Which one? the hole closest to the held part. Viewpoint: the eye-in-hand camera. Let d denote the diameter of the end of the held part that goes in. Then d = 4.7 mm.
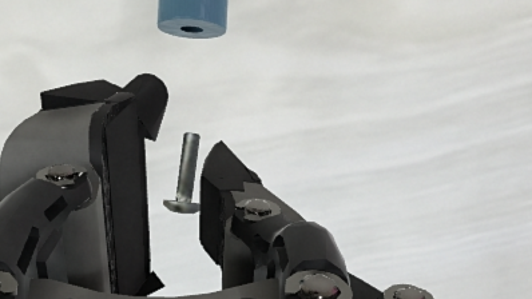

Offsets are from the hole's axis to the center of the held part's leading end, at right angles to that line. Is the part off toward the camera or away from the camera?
away from the camera
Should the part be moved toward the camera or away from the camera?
toward the camera
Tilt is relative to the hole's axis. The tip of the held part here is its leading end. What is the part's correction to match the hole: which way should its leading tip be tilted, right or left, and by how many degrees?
Left, 4 degrees
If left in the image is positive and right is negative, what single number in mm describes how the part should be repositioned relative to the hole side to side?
+2 mm
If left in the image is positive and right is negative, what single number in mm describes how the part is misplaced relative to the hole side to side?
-2 mm
